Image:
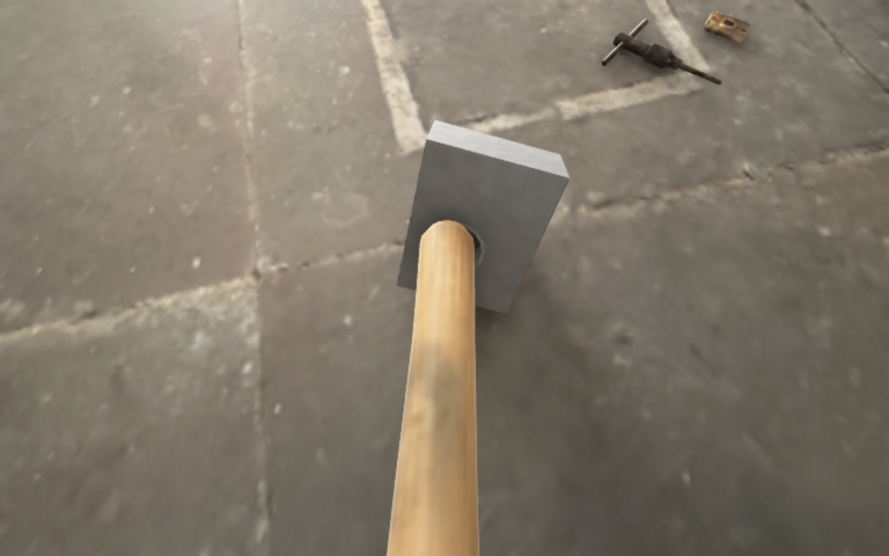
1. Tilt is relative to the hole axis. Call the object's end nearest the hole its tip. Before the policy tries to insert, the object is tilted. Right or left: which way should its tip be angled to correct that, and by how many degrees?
Right, 8 degrees
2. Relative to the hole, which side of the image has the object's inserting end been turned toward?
Left
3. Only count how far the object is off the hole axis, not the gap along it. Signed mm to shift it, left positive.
-4.2 mm
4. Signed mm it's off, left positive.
4.2 mm
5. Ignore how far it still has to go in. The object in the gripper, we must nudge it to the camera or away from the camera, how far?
Away from the camera, 10.4 mm.
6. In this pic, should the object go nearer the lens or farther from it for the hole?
Farther
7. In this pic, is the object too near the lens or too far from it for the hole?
Too near
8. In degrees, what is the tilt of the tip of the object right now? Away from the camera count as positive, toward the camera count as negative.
-10°
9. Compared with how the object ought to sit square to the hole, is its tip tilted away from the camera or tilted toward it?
Toward it
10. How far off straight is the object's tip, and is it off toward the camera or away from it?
10°, toward the camera
